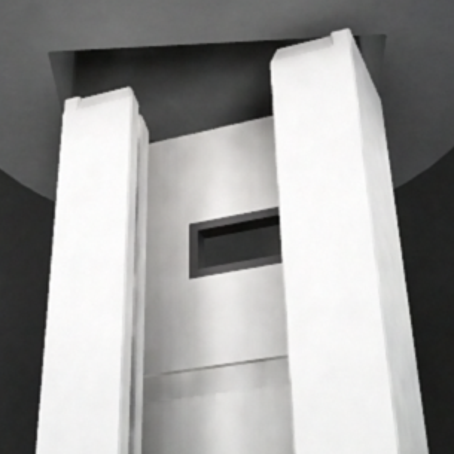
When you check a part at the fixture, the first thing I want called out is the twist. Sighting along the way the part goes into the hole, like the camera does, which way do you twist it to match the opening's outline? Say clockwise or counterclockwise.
clockwise
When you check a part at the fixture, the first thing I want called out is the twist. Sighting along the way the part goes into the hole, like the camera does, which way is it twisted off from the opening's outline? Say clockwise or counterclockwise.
counterclockwise
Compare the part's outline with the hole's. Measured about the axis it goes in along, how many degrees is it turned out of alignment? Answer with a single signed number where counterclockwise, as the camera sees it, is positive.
+19 degrees
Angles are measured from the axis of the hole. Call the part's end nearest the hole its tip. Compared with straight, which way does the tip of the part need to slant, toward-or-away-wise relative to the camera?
Away from the camera
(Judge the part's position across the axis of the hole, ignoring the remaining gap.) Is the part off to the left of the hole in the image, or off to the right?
It's off to the right.
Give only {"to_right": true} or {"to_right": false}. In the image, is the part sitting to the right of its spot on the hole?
{"to_right": true}
